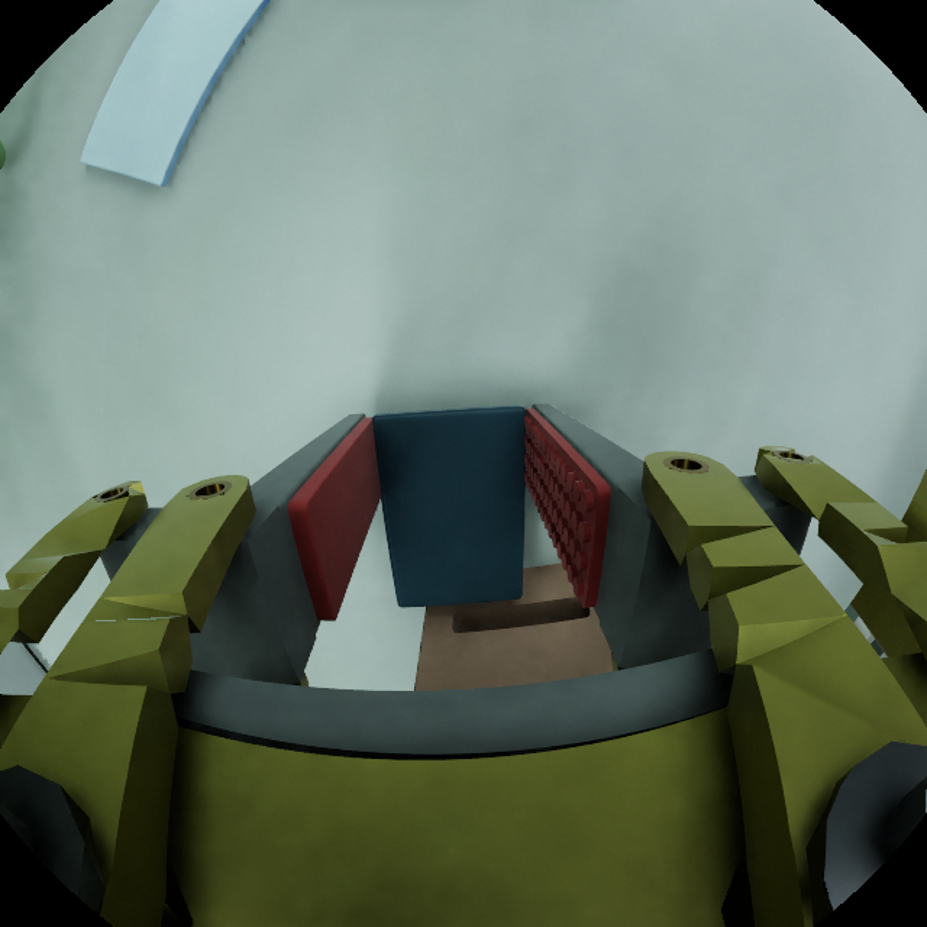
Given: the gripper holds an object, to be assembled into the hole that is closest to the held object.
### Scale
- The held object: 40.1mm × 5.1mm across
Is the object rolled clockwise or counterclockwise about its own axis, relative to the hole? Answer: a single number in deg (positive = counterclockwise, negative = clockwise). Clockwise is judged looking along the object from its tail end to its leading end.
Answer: 7

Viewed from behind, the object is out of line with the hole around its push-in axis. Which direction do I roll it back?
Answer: Clockwise

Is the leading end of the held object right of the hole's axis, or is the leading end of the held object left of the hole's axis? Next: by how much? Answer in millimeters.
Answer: left, 18.1 mm

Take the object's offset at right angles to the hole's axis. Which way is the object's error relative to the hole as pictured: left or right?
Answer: Left

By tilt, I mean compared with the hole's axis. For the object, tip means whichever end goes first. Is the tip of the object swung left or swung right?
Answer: It's swung left.

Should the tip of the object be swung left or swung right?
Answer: It should be swung right.

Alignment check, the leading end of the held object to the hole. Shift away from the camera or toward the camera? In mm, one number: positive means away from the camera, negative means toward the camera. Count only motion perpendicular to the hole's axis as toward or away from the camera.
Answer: -5.7

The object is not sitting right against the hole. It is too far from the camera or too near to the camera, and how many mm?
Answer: Too far from the camera, by 5.7 mm.

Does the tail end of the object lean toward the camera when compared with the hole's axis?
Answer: no

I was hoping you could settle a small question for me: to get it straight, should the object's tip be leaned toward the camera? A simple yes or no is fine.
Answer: No
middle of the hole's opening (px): [520, 615]
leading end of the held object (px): [460, 601]
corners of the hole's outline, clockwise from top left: [453, 611], [585, 595], [591, 616], [451, 633]
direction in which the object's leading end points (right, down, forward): [0.05, 0.94, 0.34]
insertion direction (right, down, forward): [0.18, 0.88, 0.45]
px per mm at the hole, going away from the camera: 2.3
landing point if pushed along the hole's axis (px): [463, 614]
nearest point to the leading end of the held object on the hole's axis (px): [518, 602]
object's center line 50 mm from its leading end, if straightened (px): [424, 466]
